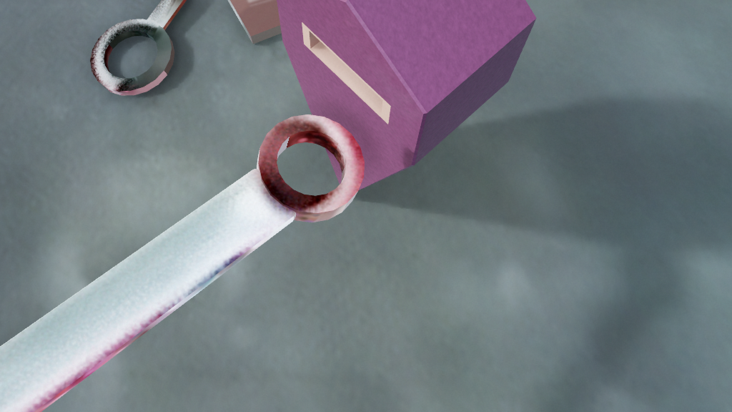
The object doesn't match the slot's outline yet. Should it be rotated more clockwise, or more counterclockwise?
It should be rotated more counterclockwise.
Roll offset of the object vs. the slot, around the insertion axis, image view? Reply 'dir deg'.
cw 6.5
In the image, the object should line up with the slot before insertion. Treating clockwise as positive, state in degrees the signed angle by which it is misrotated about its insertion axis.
+6.5°
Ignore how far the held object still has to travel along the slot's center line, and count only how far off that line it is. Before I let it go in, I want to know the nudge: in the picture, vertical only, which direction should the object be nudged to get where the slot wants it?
Up
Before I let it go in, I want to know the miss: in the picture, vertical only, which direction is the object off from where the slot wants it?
Down
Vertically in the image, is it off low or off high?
Low
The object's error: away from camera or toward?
Toward the camera.
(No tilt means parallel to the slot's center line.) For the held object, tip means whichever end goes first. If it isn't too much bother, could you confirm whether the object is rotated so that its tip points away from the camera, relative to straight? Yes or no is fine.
Yes
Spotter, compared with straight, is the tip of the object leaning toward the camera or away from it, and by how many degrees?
Away from the camera, 8.2°
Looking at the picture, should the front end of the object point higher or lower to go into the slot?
higher
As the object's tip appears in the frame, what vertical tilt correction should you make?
Tip tilted up
